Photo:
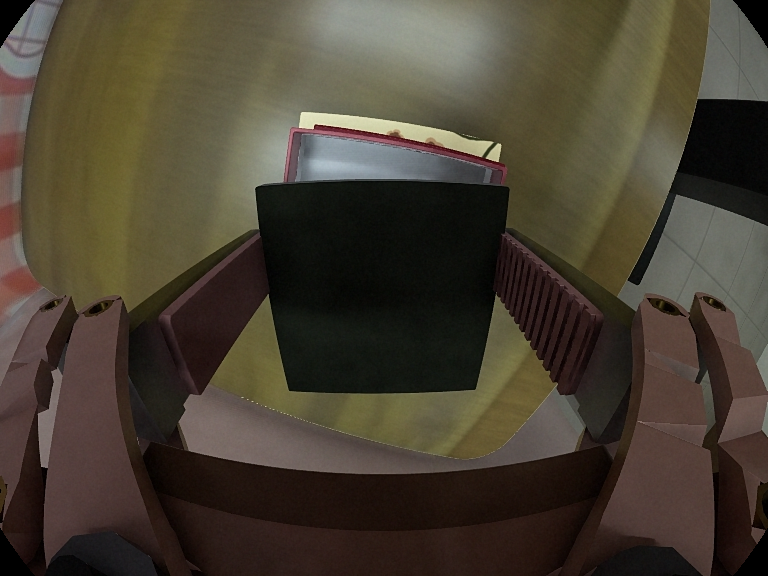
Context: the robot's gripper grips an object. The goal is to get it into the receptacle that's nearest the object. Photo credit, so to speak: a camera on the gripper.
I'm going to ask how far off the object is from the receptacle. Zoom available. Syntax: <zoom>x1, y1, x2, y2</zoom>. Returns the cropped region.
<zoom>230, 20, 640, 430</zoom>
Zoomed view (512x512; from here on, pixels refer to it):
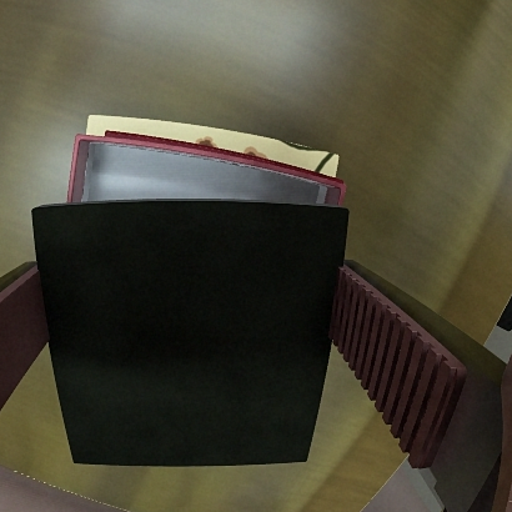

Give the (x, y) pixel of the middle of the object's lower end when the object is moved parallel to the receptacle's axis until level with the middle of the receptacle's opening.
[190, 323]

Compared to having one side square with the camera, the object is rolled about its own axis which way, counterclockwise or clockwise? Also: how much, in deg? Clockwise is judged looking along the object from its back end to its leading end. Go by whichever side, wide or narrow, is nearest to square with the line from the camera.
clockwise, 1.4 degrees

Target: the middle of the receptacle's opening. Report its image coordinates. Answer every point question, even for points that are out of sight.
[189, 291]

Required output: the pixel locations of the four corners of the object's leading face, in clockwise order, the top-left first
[41, 204], [338, 204], [301, 447], [78, 448]

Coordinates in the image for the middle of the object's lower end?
[190, 344]

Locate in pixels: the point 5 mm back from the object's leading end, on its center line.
[190, 352]

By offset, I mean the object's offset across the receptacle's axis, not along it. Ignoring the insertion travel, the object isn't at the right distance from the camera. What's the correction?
Bring it closer to the camera.

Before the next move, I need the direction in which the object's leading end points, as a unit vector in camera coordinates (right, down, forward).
[-0.02, -0.43, 0.90]

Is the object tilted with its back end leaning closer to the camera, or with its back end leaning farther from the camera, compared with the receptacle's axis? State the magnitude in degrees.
farther, 1.5 degrees

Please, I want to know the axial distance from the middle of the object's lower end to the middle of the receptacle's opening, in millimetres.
14.9 mm

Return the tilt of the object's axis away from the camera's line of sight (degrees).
26.8 degrees

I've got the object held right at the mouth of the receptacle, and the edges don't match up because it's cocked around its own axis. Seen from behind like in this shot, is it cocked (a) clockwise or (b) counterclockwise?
b

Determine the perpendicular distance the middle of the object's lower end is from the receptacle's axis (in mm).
10.8 mm
